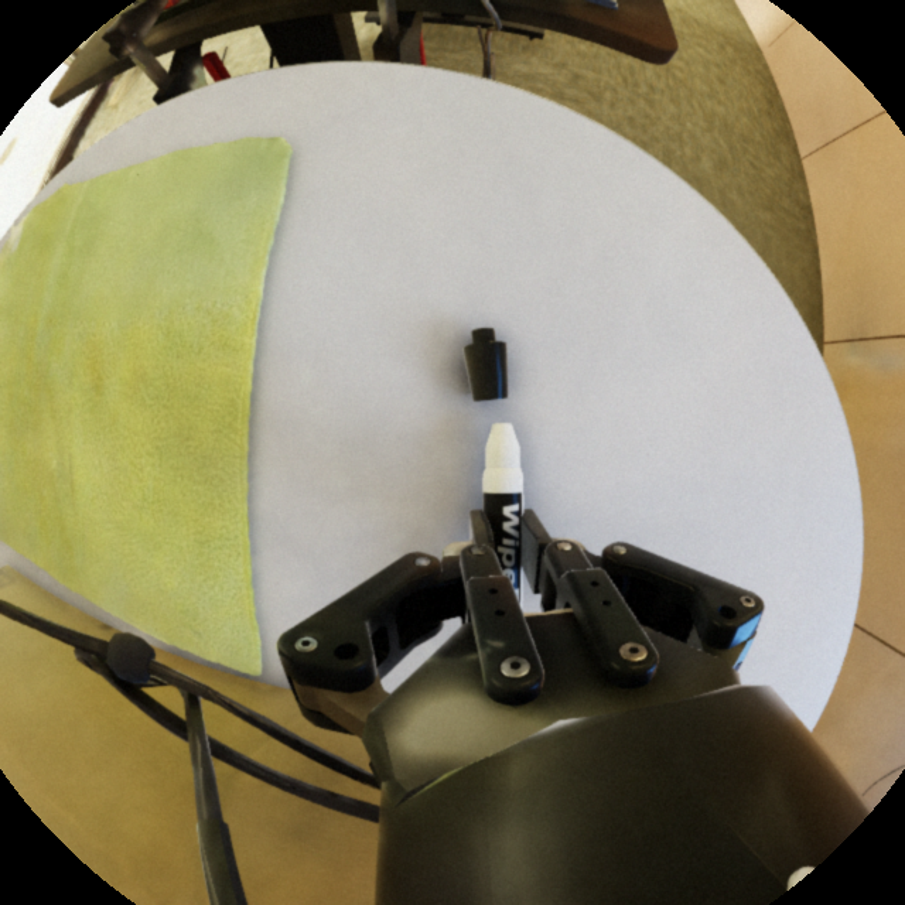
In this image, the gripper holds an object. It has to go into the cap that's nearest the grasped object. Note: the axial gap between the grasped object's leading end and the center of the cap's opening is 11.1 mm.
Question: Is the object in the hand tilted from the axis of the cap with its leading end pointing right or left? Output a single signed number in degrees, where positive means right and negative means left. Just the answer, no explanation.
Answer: +4.7
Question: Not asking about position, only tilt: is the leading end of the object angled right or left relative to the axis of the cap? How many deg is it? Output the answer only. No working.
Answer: right, 4.7°
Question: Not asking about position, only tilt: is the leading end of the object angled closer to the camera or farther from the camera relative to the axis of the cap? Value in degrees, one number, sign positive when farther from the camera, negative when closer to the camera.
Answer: +10.2
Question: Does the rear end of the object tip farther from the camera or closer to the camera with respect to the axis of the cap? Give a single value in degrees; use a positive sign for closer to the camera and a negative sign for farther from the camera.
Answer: +10.2
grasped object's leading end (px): (502, 424)
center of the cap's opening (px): (490, 398)
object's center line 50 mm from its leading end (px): (502, 541)
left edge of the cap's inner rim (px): (473, 400)
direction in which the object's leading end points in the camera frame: [-0.01, -1.00, 0.02]
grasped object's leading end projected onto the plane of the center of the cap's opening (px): (499, 398)
